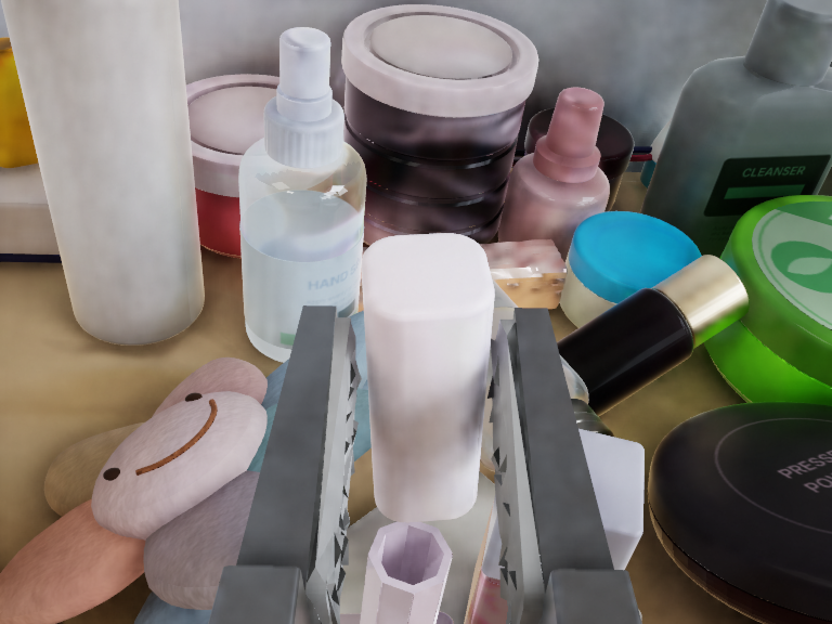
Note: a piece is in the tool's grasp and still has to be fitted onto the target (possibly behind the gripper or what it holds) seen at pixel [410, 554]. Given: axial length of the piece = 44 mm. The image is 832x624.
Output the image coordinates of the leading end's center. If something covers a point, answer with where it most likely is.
x=423, y=479
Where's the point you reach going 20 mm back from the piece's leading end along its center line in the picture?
x=424, y=395
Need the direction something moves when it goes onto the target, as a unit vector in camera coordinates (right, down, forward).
[-0.10, 0.74, 0.66]
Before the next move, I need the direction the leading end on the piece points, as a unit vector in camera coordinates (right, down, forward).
[0.00, 0.74, 0.68]
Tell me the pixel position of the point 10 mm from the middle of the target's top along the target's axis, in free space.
x=416, y=520
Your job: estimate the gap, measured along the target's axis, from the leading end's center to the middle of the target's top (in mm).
15.3
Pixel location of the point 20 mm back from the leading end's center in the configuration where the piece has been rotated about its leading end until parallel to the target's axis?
x=438, y=394
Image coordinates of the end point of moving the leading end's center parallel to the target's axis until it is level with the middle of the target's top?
x=414, y=533
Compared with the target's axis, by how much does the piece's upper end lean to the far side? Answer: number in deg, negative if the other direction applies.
-2
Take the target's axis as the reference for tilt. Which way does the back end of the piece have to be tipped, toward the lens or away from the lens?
Away from the lens
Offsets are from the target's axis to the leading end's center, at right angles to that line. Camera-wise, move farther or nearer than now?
Nearer
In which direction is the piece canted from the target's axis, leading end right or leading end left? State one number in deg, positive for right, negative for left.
6
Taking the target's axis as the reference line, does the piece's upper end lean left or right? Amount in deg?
6 deg left
